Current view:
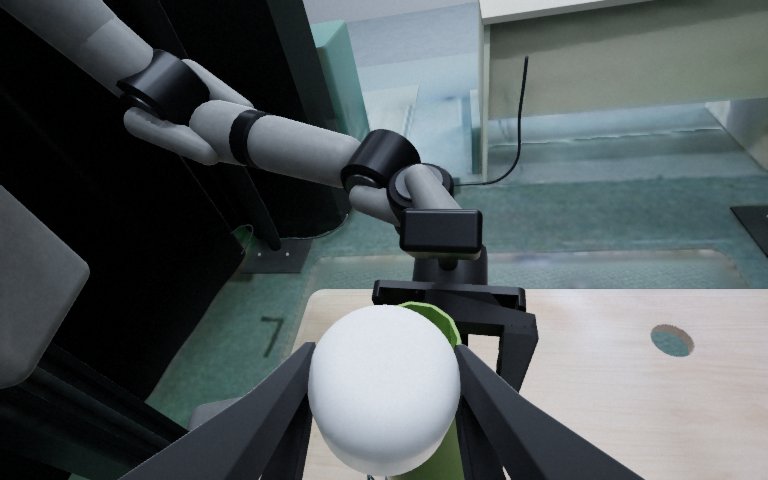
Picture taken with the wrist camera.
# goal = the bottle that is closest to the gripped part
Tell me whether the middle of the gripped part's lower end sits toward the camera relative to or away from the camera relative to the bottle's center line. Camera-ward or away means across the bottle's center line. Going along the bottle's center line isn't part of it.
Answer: Toward

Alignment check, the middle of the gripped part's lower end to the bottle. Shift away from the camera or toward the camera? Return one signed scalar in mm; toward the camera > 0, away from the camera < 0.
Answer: -21.1

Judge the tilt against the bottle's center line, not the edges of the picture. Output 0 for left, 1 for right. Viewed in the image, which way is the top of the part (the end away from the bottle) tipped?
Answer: 1

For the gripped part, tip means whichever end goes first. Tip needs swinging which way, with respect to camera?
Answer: Toward the camera.

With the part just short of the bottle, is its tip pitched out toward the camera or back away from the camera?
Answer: Back away from the camera

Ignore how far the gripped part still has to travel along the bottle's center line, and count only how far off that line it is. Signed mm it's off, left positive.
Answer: 15.2 mm

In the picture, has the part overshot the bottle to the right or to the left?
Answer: It has overshot to the left.
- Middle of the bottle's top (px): x=411, y=341
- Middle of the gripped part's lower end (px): x=383, y=398
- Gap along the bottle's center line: 8.6 mm
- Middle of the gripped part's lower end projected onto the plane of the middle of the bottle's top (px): x=387, y=408
